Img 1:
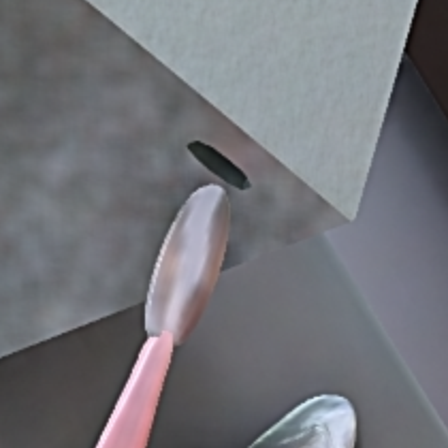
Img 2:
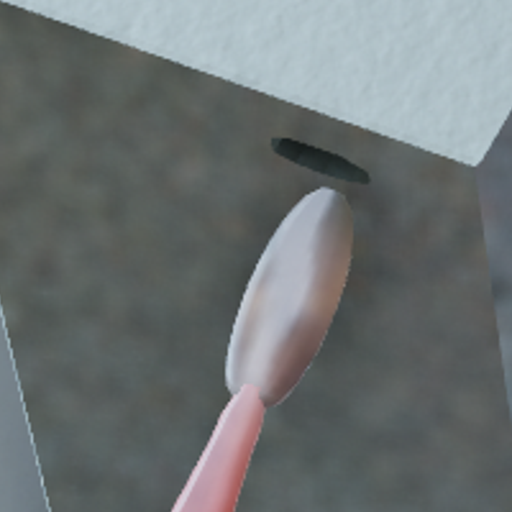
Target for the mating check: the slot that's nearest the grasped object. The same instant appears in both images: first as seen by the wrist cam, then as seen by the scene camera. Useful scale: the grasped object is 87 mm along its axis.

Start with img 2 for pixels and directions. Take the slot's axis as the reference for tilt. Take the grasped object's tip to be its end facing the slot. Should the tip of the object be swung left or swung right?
It should be swung right.

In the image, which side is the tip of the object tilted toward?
Left

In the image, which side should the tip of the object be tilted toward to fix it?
Right

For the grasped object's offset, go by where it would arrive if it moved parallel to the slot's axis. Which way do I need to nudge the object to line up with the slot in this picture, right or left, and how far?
Left, 2.0 mm

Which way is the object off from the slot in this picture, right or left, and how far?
Right, 2.0 mm

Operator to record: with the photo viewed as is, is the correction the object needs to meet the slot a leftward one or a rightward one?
Leftward

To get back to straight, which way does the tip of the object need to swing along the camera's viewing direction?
Away from the camera

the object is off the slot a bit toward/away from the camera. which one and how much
away, 0.8 mm

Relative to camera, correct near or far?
Near
